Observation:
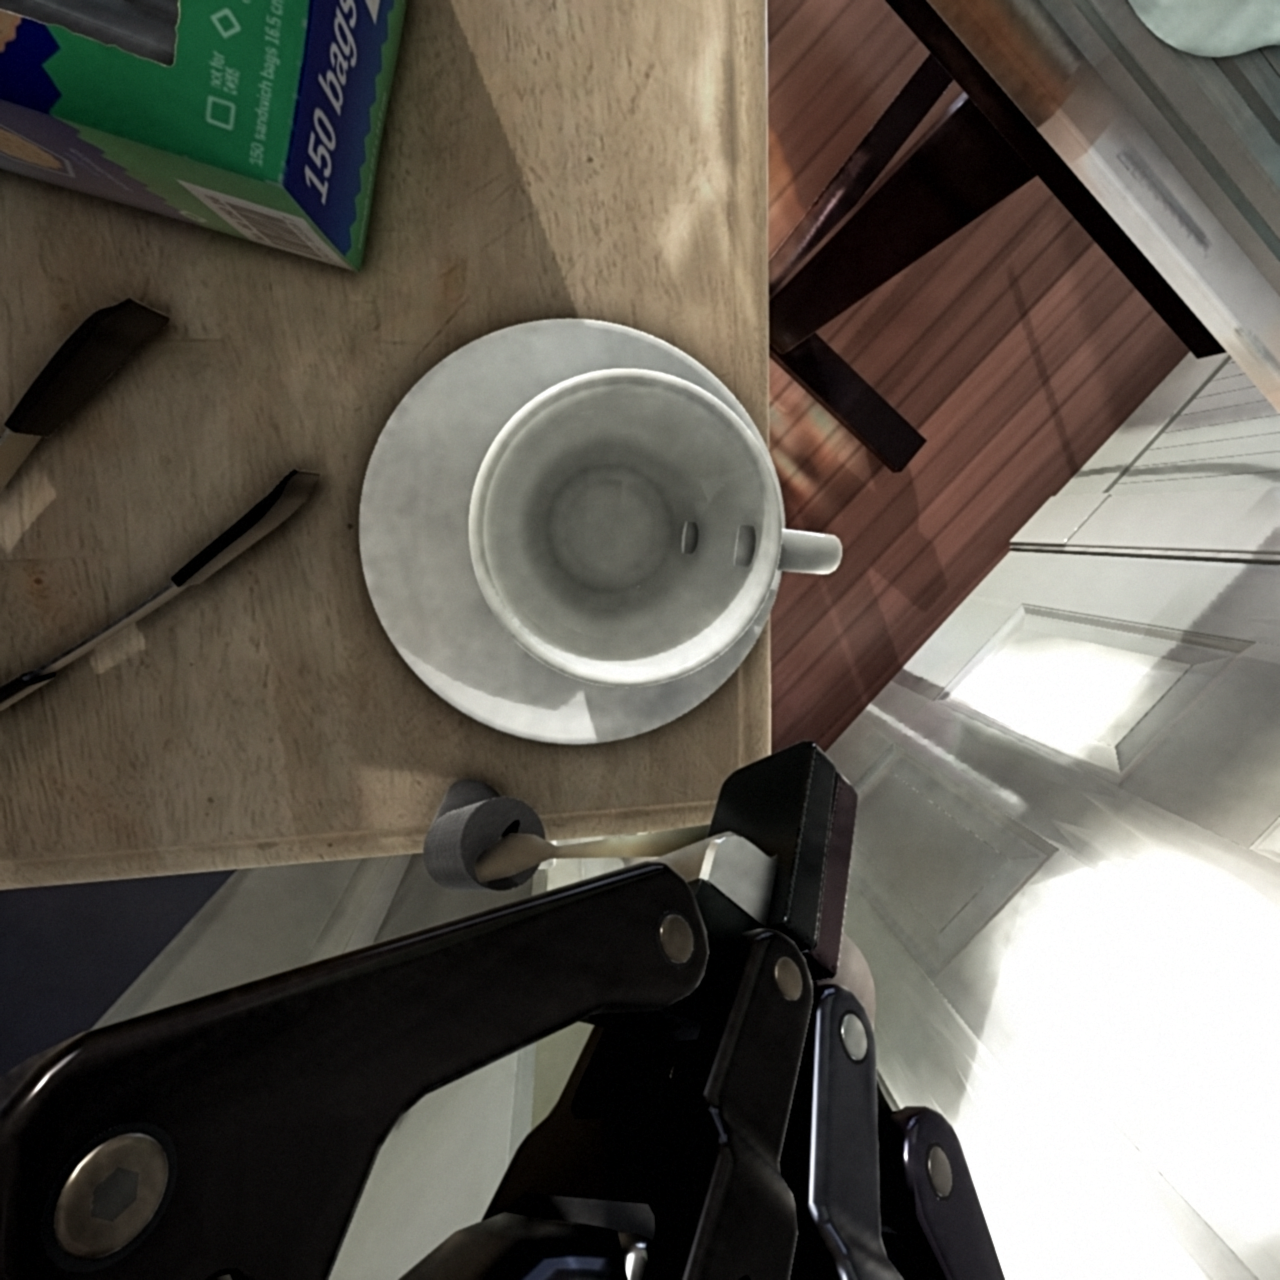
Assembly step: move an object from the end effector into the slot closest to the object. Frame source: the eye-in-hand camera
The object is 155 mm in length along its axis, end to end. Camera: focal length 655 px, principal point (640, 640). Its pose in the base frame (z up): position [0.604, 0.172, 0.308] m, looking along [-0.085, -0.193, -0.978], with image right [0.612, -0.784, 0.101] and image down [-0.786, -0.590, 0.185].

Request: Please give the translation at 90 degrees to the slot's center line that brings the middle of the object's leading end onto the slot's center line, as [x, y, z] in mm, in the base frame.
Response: [7.8, -6.4, -7.2]
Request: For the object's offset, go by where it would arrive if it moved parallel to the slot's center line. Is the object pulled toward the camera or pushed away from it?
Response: pulled
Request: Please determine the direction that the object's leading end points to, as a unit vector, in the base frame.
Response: [-0.62, 0.09, -0.78]
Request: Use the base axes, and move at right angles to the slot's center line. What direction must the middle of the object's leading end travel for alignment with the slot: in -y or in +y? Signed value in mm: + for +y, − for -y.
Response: -6.4
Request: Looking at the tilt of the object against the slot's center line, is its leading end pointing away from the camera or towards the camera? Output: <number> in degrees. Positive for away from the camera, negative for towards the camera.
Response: 0
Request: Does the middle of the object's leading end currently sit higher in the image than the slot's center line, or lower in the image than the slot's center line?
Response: Lower
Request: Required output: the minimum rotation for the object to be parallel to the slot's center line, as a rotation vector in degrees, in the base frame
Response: [0, 1, 0]
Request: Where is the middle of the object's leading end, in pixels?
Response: (479, 858)
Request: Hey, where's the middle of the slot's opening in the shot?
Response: (504, 842)
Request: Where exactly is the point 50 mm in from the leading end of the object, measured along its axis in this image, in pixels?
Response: (536, 853)
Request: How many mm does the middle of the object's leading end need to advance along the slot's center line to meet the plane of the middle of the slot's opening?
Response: 4.8 mm
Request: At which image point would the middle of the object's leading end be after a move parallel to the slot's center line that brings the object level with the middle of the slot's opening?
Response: (475, 859)
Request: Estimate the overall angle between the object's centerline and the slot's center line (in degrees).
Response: 1°
